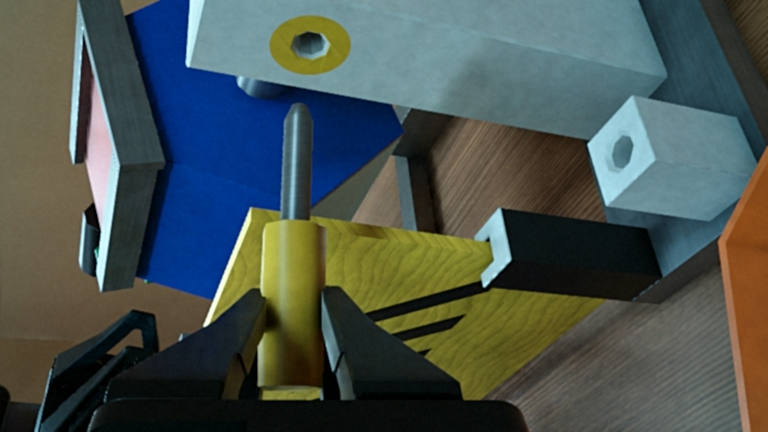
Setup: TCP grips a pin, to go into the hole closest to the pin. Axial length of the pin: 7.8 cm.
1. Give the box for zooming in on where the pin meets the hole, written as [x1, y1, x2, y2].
[140, 0, 420, 280]
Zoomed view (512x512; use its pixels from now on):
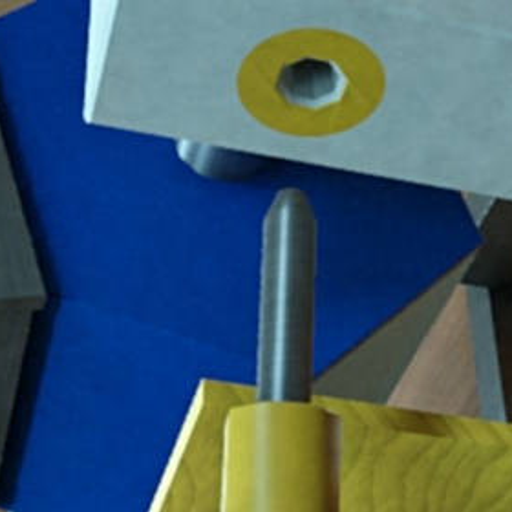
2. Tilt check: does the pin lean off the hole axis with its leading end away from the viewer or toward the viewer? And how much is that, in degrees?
Toward, 15°
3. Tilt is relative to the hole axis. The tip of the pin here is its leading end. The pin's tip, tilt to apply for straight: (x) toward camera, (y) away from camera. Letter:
y
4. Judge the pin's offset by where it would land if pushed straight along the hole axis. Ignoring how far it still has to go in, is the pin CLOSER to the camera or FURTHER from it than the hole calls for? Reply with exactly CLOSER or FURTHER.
CLOSER
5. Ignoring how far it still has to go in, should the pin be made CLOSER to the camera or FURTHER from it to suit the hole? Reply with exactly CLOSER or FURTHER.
FURTHER
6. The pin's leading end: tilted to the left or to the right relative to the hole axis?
Right
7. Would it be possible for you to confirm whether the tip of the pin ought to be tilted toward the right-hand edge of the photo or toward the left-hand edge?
It ought to be tilted toward the left-hand edge.
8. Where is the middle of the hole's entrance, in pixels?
(311, 85)
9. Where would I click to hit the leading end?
(291, 192)
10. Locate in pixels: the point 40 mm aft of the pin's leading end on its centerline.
(282, 443)
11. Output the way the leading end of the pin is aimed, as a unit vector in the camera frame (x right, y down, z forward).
[0.00, -0.95, 0.31]
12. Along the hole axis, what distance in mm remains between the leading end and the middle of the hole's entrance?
35 mm
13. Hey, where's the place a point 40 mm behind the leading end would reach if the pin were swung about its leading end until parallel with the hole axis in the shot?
(301, 411)
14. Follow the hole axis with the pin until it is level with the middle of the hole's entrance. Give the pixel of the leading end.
(284, 35)
